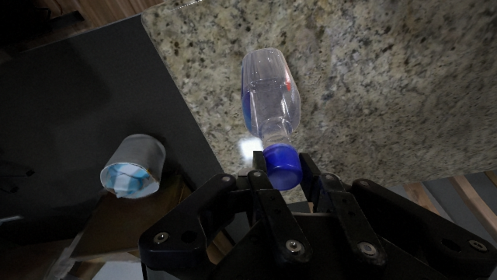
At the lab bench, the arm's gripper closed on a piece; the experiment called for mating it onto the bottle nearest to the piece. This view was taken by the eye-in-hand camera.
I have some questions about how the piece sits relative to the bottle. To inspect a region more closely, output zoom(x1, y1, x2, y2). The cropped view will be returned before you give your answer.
zoom(210, 110, 310, 210)
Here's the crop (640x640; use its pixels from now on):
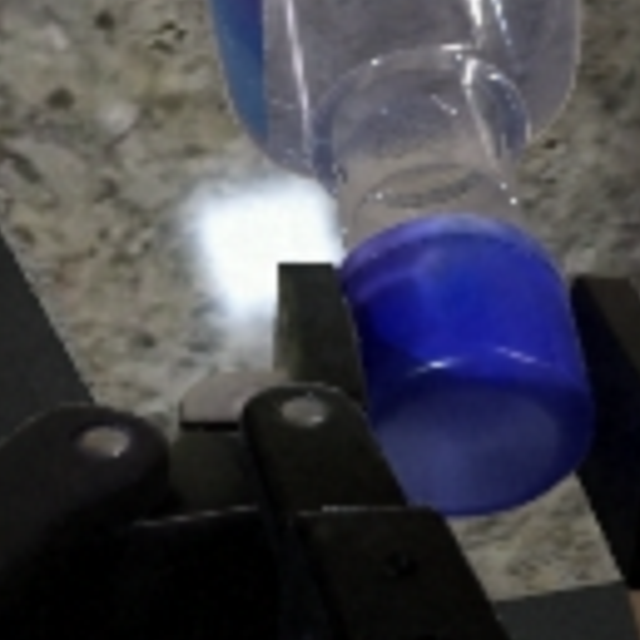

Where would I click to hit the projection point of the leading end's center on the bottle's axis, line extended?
[448, 316]

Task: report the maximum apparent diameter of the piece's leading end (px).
243

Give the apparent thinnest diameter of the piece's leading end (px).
171

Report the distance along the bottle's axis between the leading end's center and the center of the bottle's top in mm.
17.0 mm

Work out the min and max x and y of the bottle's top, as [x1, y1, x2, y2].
[341, 157, 524, 292]

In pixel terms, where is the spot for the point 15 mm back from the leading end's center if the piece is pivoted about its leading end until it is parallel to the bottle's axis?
[459, 394]

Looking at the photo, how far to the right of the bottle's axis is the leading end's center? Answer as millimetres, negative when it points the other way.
-0.3

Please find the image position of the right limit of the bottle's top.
[524, 212]

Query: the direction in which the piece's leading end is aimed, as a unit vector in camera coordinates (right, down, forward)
[0.00, -0.64, 0.77]

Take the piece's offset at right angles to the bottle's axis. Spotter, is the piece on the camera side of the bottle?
Yes

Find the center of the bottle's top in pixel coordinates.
[432, 227]

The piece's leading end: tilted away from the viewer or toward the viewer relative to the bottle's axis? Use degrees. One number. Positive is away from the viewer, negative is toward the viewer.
1

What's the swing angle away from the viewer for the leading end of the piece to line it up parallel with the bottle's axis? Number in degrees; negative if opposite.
-1

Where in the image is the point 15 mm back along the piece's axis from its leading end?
[458, 393]

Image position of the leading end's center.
[443, 304]

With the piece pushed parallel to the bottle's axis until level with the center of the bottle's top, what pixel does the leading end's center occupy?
[427, 215]
